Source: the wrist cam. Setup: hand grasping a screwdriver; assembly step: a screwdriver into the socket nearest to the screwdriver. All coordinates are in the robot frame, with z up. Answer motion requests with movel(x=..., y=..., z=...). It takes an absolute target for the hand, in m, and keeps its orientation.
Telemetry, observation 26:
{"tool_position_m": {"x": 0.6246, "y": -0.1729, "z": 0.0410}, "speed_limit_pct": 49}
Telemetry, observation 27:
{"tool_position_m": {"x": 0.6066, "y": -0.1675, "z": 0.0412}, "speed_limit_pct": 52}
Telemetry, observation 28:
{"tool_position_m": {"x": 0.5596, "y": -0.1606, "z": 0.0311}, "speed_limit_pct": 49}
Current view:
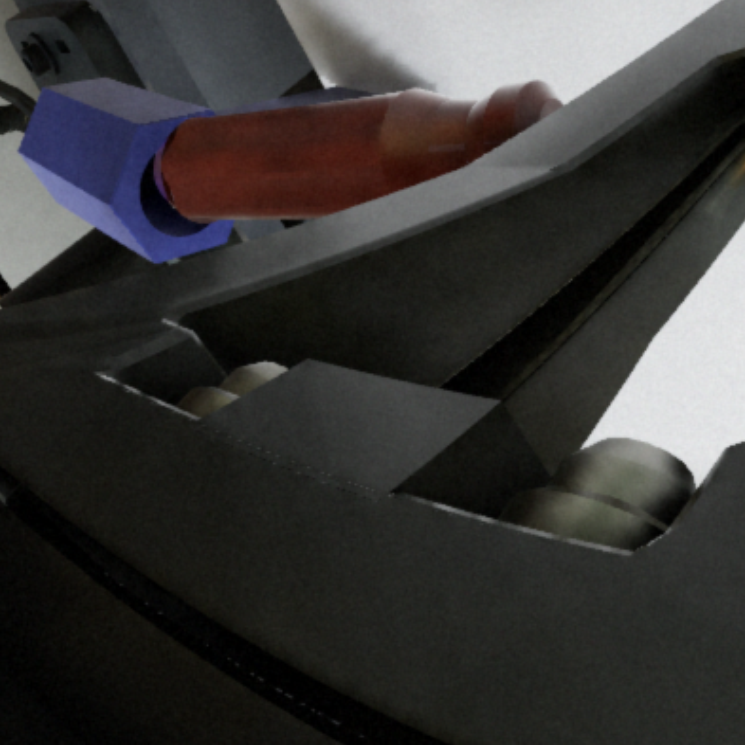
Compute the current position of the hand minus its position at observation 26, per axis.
{"x": -0.0650, "y": 0.0123, "z": -0.0099}
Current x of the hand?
0.5596
